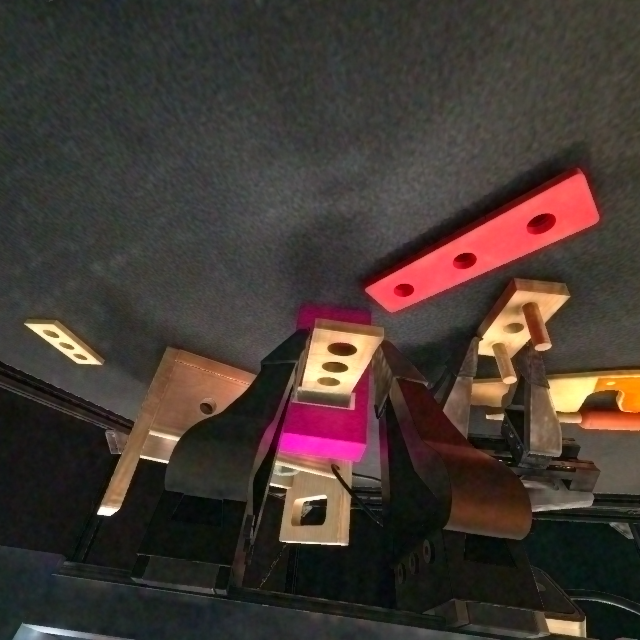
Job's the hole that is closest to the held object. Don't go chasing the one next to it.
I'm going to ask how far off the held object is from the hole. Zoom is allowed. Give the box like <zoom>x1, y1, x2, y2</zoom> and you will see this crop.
<zoom>230, 290, 410, 470</zoom>
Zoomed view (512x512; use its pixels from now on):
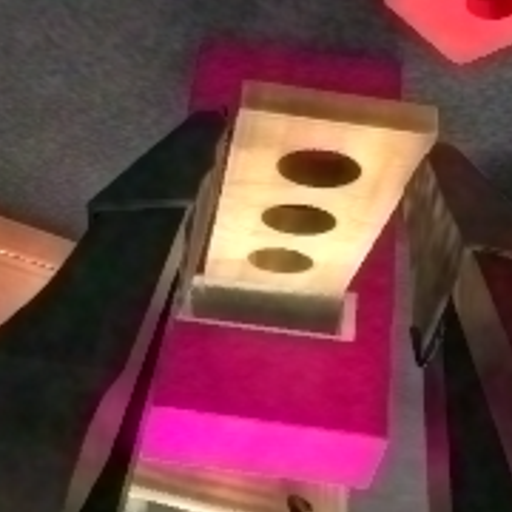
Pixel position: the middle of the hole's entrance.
(263, 305)
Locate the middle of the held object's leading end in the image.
(273, 274)
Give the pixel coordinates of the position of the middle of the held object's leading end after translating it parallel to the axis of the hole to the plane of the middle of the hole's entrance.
(273, 278)
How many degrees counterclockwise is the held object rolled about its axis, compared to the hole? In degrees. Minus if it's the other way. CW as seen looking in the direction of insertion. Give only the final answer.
2
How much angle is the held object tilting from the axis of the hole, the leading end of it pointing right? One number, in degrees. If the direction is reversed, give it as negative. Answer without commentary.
-6
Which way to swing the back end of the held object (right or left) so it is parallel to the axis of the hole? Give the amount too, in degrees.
Left, 6 degrees
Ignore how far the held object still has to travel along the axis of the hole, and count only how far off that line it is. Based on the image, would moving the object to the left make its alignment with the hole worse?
No
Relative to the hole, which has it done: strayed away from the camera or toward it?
away
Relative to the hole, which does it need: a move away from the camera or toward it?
toward
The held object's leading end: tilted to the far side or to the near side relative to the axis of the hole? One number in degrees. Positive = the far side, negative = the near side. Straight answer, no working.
5
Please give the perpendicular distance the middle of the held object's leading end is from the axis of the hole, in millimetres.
6 mm
